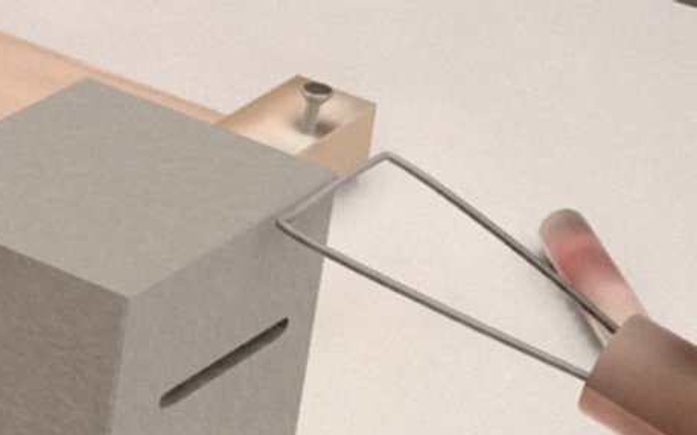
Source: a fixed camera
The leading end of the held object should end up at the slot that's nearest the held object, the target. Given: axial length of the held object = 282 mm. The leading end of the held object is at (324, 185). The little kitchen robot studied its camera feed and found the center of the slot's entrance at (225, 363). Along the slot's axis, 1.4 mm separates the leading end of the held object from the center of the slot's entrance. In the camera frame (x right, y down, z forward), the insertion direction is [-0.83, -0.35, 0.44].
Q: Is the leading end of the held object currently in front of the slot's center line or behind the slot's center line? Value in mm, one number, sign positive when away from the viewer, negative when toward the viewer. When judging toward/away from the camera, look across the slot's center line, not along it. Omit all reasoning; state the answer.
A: 6.5
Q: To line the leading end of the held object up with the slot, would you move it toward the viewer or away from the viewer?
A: toward
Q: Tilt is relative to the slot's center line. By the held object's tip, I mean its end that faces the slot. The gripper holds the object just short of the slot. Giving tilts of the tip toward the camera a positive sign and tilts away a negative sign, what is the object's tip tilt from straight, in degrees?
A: +7.9°
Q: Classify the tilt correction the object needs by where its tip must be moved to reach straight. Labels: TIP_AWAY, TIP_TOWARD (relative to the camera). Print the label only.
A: TIP_AWAY
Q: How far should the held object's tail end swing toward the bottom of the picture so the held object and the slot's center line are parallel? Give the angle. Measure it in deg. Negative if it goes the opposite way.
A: -9.1
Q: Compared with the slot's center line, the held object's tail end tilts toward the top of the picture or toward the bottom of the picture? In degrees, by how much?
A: 9.1° down
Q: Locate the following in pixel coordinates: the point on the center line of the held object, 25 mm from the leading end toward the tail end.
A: (461, 265)
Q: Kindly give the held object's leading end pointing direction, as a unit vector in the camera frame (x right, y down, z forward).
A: [-0.81, -0.51, 0.31]
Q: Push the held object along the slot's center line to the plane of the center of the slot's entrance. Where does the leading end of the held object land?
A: (316, 182)
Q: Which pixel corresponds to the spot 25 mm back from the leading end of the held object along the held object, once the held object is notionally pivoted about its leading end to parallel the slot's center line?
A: (466, 239)
